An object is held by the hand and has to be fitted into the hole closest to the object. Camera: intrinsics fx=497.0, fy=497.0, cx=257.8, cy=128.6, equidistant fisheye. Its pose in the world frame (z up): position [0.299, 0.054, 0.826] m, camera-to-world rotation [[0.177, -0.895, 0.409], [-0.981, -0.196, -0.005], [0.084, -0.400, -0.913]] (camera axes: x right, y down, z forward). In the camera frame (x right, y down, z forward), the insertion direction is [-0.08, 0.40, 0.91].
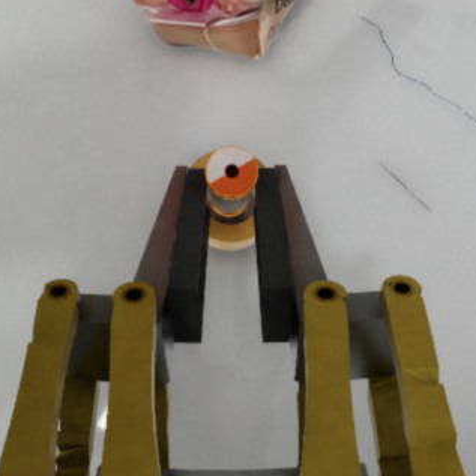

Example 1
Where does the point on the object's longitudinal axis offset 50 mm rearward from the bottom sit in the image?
x=231, y=175

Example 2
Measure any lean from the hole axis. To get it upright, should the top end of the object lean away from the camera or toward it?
away

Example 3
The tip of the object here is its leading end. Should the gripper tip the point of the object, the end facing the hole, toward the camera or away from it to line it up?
Toward the camera

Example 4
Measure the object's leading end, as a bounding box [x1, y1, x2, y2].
[209, 177, 248, 216]

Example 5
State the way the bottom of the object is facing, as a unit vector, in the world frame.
[0.13, 0.01, -0.99]

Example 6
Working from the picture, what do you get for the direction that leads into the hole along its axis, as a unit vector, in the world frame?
[0.00, 0.00, -1.00]

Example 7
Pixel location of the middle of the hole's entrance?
x=229, y=194

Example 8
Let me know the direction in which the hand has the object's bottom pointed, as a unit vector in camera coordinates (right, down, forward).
[-0.07, 0.28, 0.96]

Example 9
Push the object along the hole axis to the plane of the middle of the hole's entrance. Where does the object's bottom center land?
x=228, y=199

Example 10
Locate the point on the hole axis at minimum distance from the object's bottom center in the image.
x=229, y=191

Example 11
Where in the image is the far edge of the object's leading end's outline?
x=231, y=177

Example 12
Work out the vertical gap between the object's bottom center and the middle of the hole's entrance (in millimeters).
4.4 mm

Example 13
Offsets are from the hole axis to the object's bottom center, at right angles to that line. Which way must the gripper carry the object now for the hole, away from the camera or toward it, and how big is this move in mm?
Away from the camera, 2.7 mm.

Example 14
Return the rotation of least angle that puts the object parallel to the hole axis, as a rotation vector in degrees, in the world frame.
[-1, 7, 0]

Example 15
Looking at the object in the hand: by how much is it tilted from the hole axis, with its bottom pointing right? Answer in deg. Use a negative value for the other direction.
0

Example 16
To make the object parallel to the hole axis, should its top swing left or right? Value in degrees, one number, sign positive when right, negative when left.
0

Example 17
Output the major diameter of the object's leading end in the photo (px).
40 px

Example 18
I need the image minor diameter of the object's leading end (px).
39 px

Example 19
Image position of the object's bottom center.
x=229, y=197
